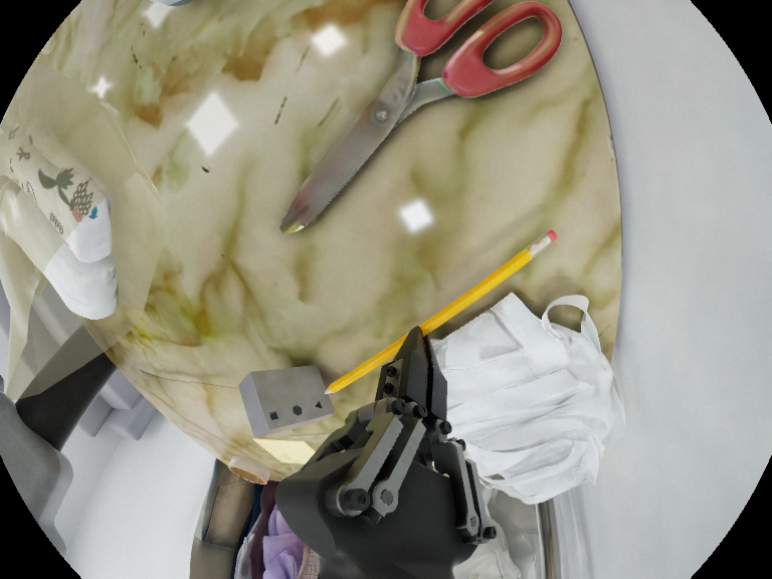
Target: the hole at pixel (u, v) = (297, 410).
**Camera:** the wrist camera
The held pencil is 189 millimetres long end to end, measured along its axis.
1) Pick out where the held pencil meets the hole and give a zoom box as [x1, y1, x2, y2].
[260, 330, 370, 440]
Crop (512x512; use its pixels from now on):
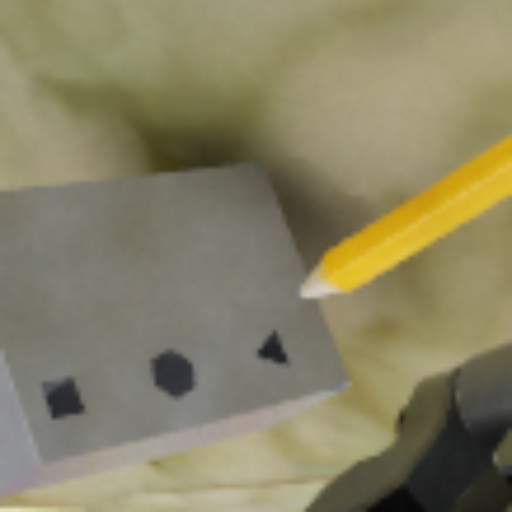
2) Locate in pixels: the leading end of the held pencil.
[297, 296]
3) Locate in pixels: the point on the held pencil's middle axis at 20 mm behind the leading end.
[378, 247]
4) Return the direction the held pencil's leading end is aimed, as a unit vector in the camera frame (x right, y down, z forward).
[-0.74, 0.58, 0.35]
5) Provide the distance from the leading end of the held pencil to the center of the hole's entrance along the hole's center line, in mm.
28
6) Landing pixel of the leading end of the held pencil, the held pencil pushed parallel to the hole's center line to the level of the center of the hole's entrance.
[212, 350]
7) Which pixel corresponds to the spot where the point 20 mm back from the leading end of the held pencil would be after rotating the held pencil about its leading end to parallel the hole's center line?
[366, 252]
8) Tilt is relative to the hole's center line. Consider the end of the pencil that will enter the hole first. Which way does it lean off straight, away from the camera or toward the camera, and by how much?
Toward the camera, 8°
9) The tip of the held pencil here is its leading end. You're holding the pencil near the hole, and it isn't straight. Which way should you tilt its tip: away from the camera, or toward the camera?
away
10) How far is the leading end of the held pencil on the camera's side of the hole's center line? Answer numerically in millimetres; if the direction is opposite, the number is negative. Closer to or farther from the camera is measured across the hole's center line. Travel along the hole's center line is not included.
-10
